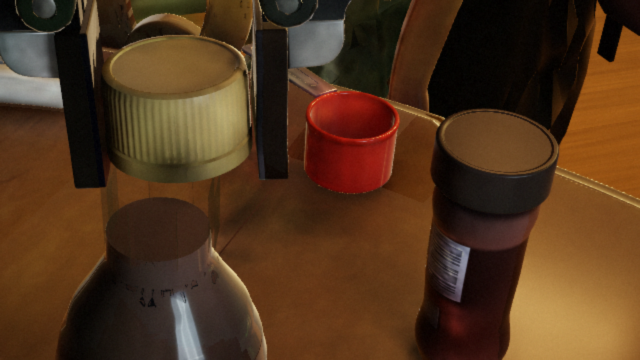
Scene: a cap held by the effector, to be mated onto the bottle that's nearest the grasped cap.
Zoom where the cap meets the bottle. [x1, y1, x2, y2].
[20, 30, 280, 290]
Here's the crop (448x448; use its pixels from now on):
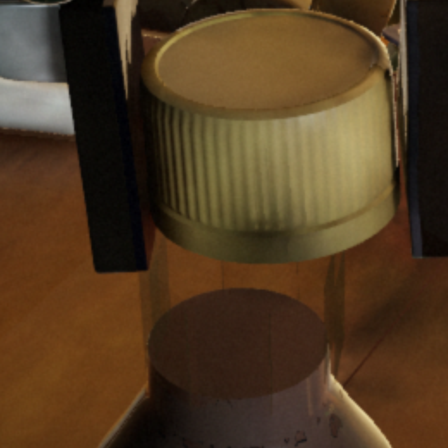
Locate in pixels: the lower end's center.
[276, 197]
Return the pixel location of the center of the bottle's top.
[242, 256]
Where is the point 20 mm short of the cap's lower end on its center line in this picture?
[266, 61]
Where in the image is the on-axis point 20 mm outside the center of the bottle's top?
[239, 129]
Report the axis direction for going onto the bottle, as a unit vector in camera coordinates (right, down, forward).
[-0.06, 0.81, 0.58]
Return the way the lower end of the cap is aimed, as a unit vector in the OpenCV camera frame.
[-0.01, 0.85, 0.53]
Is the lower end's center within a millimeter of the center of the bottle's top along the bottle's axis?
No
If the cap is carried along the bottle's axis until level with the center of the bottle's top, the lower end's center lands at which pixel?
[276, 248]
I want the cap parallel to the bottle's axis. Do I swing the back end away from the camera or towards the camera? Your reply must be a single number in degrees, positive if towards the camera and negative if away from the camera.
+4
